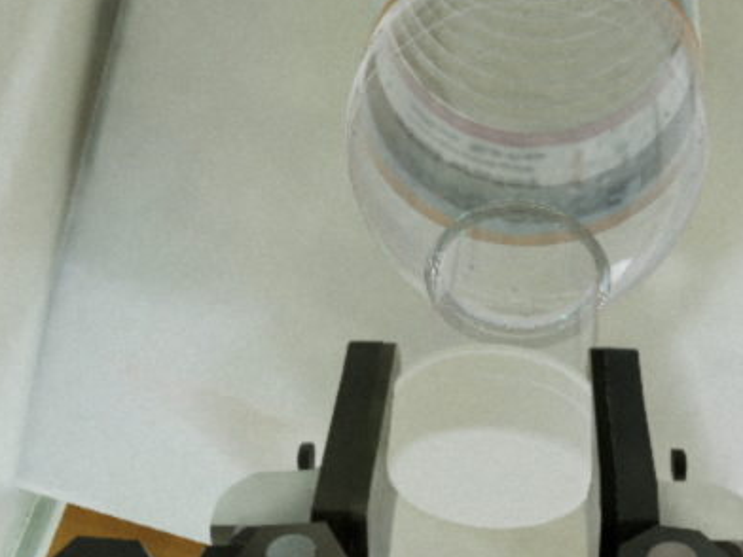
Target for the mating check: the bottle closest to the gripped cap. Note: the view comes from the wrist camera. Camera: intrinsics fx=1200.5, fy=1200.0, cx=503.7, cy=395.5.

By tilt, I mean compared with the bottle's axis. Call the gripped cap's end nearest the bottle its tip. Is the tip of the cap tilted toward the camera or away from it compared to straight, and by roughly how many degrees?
Toward the camera, 10°
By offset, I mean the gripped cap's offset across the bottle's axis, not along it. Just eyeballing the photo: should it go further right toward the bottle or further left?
It should go further right.
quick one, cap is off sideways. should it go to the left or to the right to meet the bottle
to the right
